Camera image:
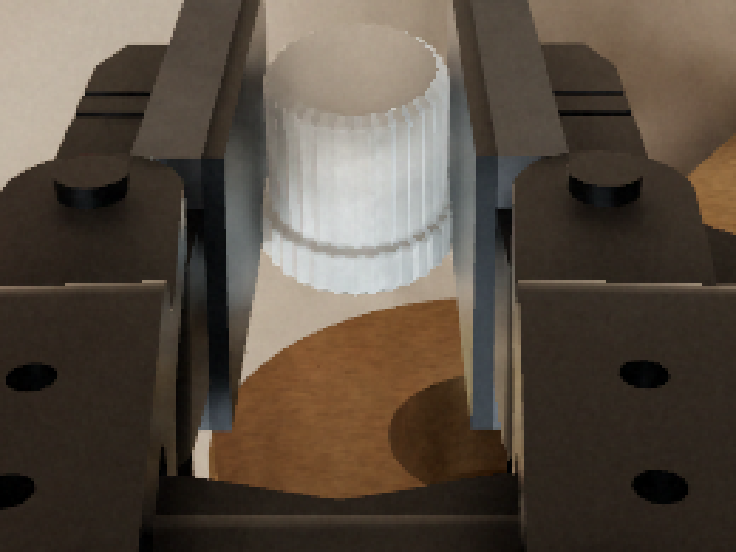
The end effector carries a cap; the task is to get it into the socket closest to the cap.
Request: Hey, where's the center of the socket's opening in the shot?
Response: (506, 433)

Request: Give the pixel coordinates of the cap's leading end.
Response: (359, 232)

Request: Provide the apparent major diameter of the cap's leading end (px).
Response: 199

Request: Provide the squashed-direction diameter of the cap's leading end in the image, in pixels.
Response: 129

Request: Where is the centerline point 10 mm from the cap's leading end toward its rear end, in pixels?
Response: (358, 143)

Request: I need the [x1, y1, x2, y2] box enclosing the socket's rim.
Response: [388, 372, 625, 503]

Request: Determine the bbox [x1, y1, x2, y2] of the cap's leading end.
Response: [259, 170, 458, 300]

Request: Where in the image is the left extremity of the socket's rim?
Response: (386, 433)

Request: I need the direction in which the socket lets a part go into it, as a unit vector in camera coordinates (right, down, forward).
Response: [0.01, 0.97, 0.26]

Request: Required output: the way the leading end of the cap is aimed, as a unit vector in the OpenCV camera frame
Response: [-0.01, 0.88, 0.48]

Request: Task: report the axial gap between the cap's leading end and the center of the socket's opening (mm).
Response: 19.1

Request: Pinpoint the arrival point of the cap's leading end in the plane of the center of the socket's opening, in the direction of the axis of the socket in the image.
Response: (361, 419)

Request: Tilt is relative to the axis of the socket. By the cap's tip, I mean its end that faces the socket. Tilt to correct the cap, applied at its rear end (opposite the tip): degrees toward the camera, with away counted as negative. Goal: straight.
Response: -14°

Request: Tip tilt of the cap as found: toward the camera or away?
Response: As found, the tip is tilted 14° away from the camera.

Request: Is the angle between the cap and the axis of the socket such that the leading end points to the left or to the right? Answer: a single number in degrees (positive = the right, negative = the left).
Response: -1

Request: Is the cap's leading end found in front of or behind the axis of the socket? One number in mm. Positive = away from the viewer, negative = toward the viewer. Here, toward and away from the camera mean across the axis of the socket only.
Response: 2.3

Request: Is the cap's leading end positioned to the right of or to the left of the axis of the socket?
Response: left
